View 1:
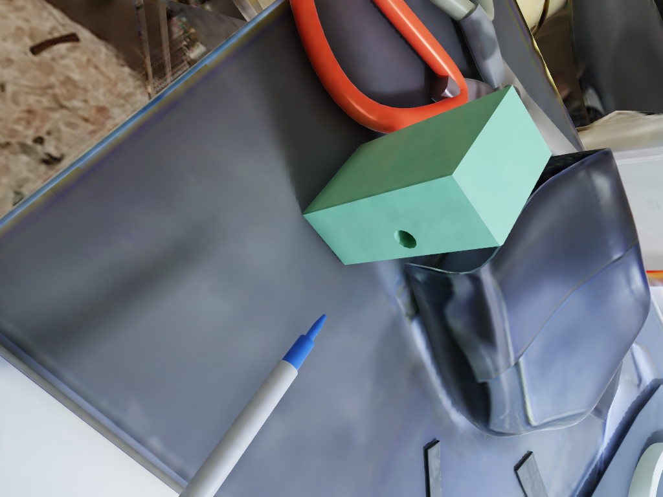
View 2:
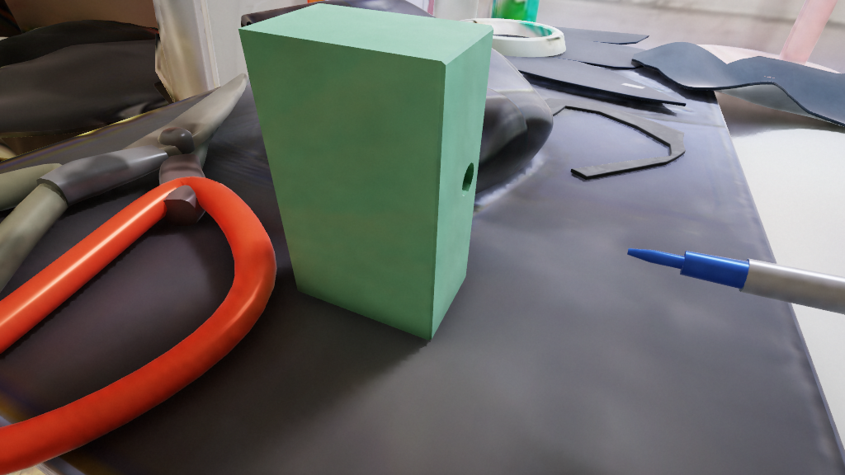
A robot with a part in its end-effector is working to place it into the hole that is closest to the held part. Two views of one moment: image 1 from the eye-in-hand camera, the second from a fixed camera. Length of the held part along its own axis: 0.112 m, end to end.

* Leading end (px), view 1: (324, 315)
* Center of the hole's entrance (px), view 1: (405, 239)
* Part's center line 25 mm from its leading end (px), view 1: (271, 390)
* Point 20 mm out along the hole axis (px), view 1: (371, 290)
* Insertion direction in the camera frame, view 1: [0.53, -0.69, 0.49]
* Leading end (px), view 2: (627, 251)
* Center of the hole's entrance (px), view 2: (468, 179)
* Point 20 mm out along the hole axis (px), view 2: (563, 202)
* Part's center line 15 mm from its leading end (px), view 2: (723, 270)
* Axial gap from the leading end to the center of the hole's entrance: 33.6 mm
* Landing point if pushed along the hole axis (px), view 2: (458, 205)
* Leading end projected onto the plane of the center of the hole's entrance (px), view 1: (386, 228)
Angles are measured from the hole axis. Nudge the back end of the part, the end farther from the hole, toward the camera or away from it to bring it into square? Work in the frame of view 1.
Away from it
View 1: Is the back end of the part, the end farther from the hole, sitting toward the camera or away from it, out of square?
Toward the camera
